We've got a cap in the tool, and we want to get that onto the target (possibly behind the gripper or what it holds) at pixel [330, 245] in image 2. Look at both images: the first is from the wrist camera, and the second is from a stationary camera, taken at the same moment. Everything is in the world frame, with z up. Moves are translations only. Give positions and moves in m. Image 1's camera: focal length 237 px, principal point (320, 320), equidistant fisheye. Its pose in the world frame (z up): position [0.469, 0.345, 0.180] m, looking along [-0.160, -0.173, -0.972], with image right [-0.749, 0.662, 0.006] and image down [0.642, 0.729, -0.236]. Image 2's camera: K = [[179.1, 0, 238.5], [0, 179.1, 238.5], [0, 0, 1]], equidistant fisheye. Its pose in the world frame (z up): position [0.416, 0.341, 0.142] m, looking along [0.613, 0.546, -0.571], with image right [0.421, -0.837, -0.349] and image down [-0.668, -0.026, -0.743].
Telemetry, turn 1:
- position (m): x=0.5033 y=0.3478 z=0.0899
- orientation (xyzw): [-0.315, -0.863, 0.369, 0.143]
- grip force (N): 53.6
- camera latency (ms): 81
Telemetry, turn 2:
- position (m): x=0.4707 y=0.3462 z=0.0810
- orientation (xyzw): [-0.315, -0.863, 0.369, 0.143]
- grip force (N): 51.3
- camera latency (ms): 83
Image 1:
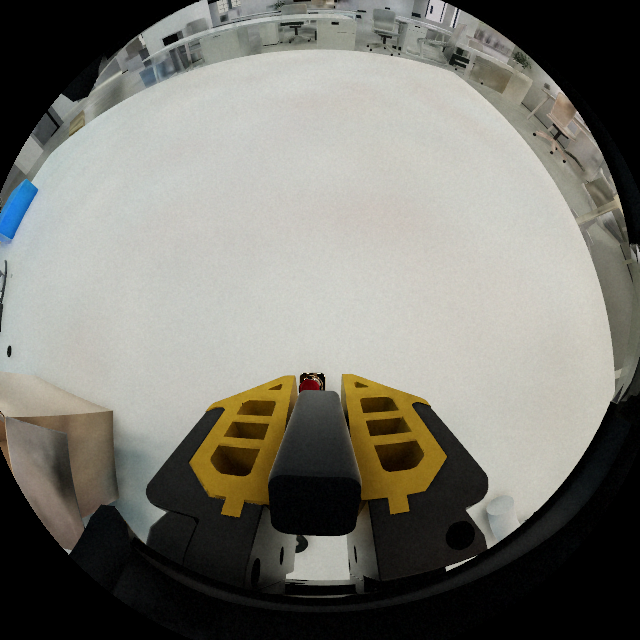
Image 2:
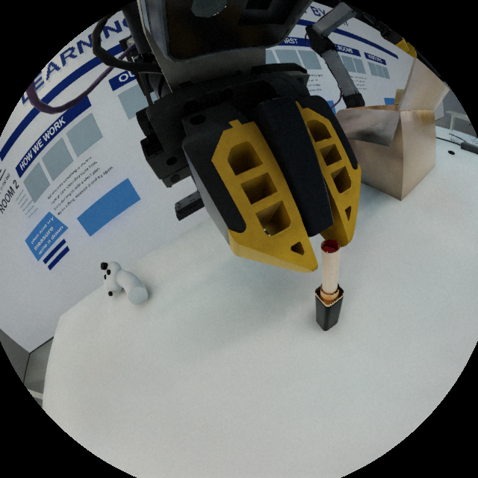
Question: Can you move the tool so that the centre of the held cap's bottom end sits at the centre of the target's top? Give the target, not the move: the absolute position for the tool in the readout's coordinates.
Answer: x=0.4686 y=0.3387 z=0.0713
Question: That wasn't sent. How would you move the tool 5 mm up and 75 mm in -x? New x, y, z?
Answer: x=0.3957 y=0.3462 z=0.0860
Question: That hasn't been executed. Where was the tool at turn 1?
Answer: x=0.5033 y=0.3478 z=0.0899
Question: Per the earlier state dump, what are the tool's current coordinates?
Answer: x=0.4707 y=0.3462 z=0.0810
